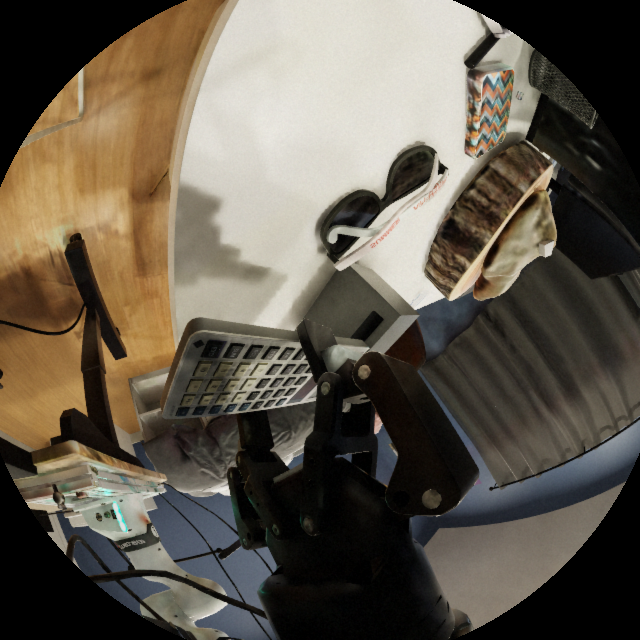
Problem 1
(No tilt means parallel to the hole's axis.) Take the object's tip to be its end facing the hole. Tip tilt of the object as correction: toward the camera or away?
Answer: As correction, the tip should be tilted 3.1° toward the camera.

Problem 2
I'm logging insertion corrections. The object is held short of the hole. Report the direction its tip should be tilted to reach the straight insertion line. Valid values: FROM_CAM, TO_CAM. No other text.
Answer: TO_CAM

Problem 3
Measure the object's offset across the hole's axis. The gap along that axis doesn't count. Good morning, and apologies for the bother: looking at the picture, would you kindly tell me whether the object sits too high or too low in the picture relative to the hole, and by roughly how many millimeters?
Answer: Too low, by 20.9 mm

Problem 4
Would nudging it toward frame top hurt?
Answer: No

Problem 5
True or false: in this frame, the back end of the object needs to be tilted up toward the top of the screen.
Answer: False
